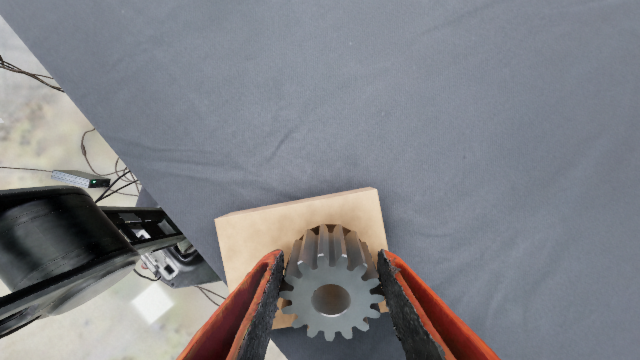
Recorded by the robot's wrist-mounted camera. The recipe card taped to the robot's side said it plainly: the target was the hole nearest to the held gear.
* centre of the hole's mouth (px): [329, 261]
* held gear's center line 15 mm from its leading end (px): [330, 281]
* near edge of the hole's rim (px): [328, 223]
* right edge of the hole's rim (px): [368, 261]
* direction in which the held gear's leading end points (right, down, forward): [0.03, -0.24, 0.97]
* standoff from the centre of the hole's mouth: 10 mm
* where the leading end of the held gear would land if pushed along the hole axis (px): [329, 251]
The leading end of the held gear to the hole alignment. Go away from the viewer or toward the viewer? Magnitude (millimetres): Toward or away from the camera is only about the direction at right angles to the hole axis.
away, 6 mm
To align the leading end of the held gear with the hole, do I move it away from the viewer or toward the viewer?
away
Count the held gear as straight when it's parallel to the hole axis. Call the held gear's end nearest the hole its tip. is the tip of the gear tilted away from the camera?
no
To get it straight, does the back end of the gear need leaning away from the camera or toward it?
Toward the camera
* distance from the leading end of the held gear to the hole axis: 6 mm
